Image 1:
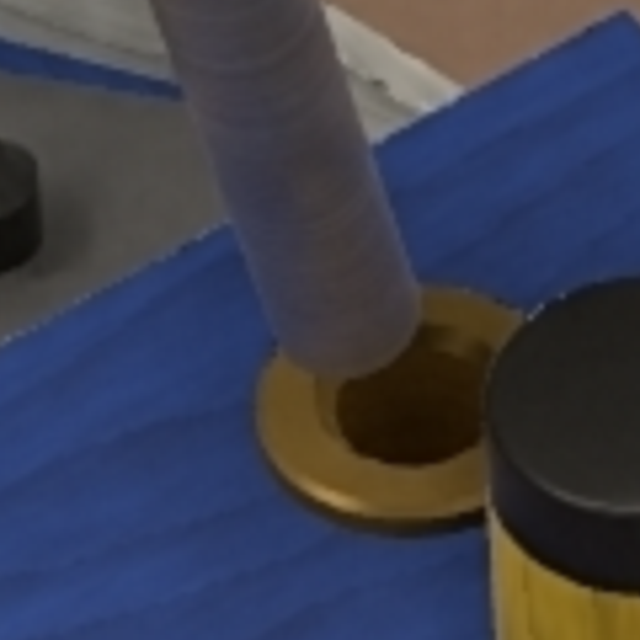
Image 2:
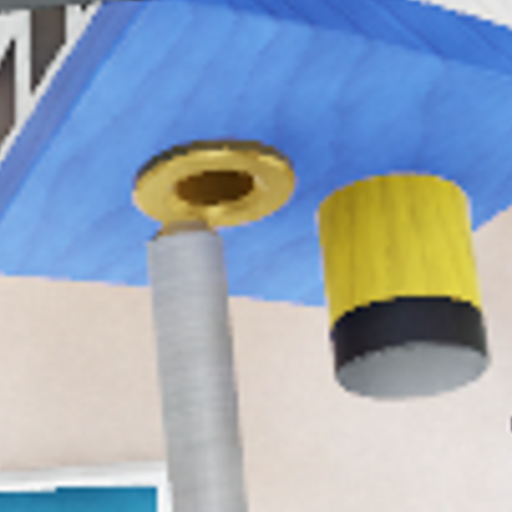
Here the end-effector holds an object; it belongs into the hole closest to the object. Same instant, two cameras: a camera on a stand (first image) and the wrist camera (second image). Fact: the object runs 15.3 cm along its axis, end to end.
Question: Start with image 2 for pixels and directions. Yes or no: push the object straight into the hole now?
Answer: No. Tilt the object's tail end 15.8° towards the camera, pivoting on its leading end. Move the object 3.5 mm right. Then guide it straight in.

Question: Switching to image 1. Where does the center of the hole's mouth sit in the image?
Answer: (413, 394)

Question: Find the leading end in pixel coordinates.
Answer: (352, 329)

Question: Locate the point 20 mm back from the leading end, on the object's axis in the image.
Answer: (284, 139)

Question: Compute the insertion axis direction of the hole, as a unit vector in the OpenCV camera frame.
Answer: [0.04, 0.65, 0.76]

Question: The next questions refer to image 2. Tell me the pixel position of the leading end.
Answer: (183, 225)

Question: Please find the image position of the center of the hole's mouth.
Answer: (215, 194)

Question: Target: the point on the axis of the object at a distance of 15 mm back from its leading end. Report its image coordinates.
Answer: (195, 362)

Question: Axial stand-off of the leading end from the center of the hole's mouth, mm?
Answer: 3.4 mm

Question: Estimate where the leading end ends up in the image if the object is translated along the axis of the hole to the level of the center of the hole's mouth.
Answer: (181, 197)

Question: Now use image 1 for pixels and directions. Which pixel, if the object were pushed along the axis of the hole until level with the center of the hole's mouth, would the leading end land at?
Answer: (355, 373)
